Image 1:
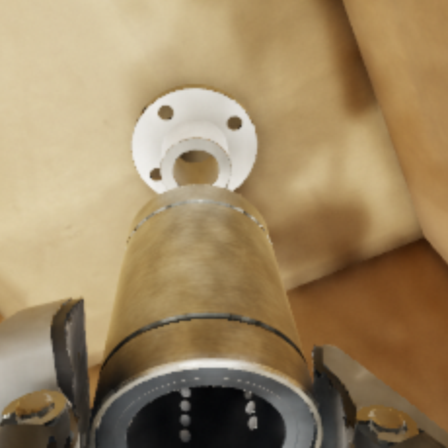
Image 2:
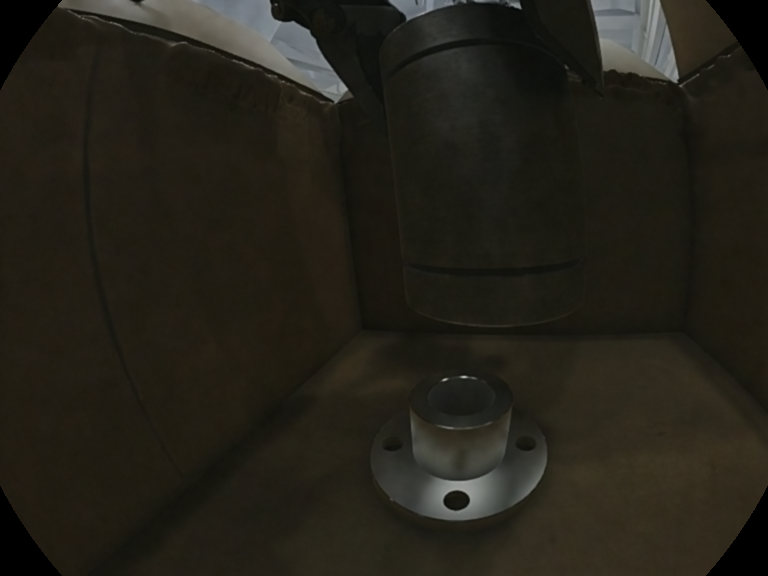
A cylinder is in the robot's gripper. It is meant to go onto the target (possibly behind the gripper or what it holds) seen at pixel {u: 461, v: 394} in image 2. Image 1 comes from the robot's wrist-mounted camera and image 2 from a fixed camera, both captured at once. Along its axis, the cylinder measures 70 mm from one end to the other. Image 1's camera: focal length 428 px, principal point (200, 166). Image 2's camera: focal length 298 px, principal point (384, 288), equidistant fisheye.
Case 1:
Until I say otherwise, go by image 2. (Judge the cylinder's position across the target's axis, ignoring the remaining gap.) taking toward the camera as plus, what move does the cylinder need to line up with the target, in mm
+15 mm
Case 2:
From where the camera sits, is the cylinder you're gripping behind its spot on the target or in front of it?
Behind
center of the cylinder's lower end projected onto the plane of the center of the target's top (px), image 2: (493, 366)
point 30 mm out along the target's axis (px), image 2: (460, 286)
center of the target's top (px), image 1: (195, 171)
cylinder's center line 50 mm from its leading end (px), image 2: (480, 114)
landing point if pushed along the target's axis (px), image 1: (196, 209)
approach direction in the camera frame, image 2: [0.10, 0.97, 0.24]
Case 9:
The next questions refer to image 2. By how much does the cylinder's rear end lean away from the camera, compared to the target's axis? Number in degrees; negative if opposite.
0
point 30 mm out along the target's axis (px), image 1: (198, 213)
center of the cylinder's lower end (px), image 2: (495, 292)
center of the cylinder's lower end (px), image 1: (197, 245)
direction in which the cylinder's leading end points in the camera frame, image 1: [-0.03, -0.45, 0.89]
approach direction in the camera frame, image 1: [-0.04, -0.45, 0.89]
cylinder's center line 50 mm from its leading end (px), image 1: (203, 363)
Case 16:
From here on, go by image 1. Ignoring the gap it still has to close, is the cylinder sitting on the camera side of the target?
No
